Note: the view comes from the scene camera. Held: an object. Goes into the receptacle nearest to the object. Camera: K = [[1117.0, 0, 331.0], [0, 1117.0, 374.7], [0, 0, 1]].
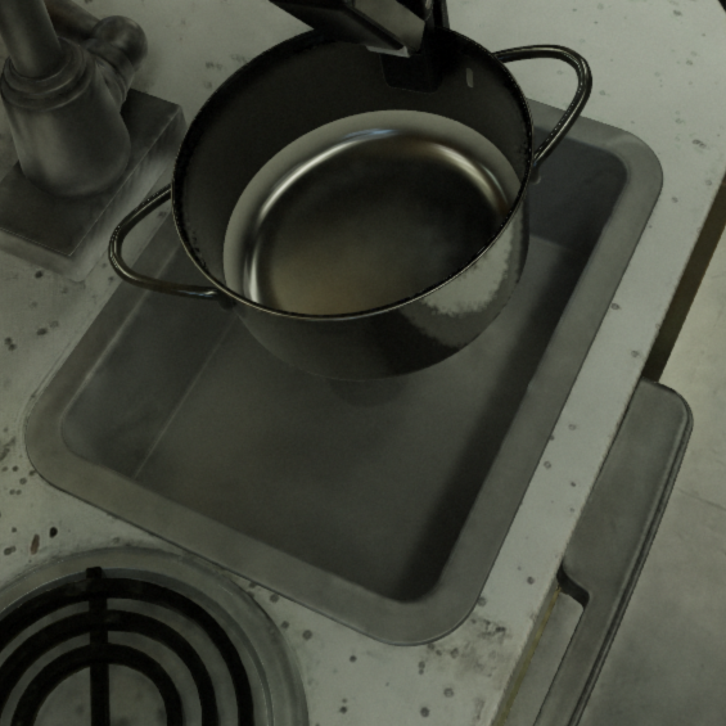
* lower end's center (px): (379, 255)
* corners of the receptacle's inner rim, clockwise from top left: (312, 50), (638, 157), (424, 615), (46, 440)
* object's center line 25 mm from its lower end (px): (367, 218)
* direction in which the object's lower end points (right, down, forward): [0.22, 0.46, 0.86]
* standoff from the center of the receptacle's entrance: 23.9 mm
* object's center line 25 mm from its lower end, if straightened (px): (378, 216)
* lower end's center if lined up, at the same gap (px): (358, 256)
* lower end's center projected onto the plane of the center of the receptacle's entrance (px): (380, 289)
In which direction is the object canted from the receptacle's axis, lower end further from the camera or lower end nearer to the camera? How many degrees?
further, 1°
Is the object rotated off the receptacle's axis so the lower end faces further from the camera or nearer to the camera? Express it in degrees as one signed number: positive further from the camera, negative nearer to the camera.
+1
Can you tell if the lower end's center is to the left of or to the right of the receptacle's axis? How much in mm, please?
right, 8.2 mm
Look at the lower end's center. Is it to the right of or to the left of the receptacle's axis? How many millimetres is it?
right, 8.2 mm
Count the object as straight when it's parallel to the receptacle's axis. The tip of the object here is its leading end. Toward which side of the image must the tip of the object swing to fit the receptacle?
Left
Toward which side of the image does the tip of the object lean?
Right
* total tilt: 10°
